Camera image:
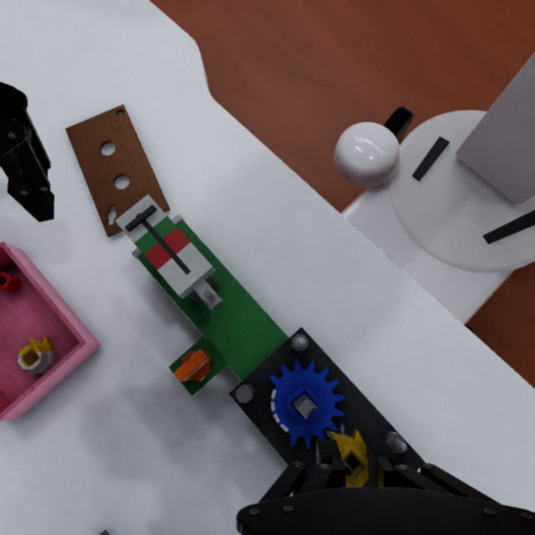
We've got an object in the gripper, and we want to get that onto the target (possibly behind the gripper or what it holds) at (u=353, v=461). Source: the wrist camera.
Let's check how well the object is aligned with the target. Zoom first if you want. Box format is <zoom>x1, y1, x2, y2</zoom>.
<zoom>310, 400, 410, 500</zoom>
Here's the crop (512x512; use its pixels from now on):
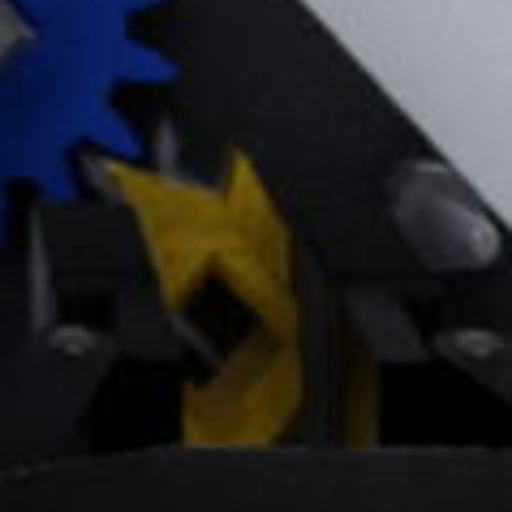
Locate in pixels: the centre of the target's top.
(223, 316)
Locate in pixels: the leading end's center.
(193, 315)
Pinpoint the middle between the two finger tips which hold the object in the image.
(207, 299)
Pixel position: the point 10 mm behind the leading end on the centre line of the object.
(211, 339)
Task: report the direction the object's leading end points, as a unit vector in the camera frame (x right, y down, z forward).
[0.03, 0.24, 0.97]
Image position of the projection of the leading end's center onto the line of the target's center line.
(227, 321)
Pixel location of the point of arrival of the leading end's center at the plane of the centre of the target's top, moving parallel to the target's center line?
(190, 311)
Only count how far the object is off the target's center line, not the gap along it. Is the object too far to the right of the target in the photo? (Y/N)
N
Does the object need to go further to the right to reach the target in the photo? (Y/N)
Y
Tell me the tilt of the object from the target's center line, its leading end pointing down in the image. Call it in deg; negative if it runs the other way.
0
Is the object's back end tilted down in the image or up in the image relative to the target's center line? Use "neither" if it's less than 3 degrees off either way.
neither
